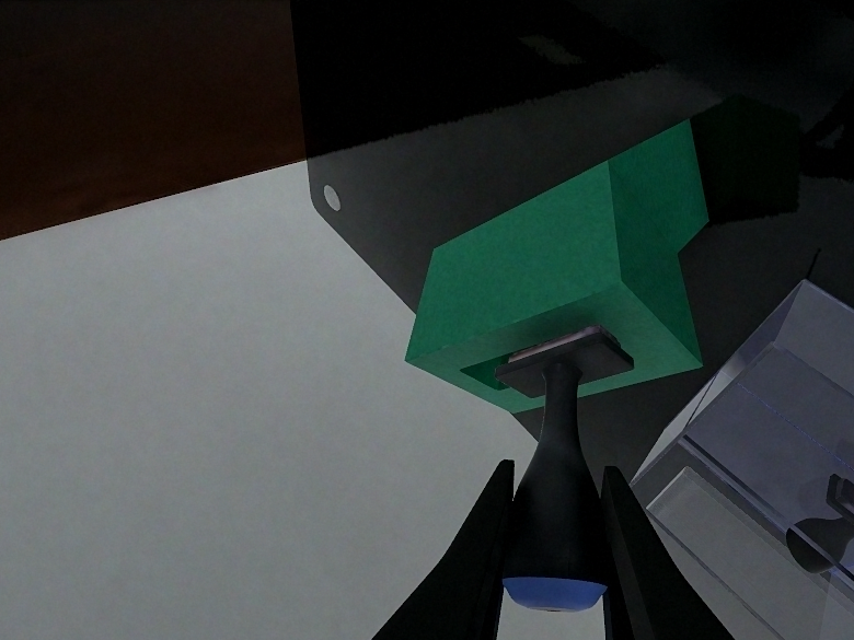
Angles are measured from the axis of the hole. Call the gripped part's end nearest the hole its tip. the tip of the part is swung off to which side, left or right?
right

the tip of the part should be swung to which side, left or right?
left

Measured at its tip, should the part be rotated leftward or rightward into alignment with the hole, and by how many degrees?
Leftward, 2°

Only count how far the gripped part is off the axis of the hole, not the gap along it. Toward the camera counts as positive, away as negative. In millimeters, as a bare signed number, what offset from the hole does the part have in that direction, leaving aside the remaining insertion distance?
27.0

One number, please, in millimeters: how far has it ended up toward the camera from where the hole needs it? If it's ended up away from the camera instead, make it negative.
+27.0 mm

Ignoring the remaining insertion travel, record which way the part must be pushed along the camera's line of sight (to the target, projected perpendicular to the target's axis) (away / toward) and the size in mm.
Away, 27.0 mm

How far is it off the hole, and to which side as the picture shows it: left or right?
12.9 mm to the right

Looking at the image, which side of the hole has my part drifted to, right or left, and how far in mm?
Right, 12.9 mm

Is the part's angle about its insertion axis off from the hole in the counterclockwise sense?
Yes.

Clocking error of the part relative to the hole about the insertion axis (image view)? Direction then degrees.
CCW 3 deg

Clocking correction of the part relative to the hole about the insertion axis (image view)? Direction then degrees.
CW 3 deg

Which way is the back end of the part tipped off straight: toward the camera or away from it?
The back end is tipped toward the camera.
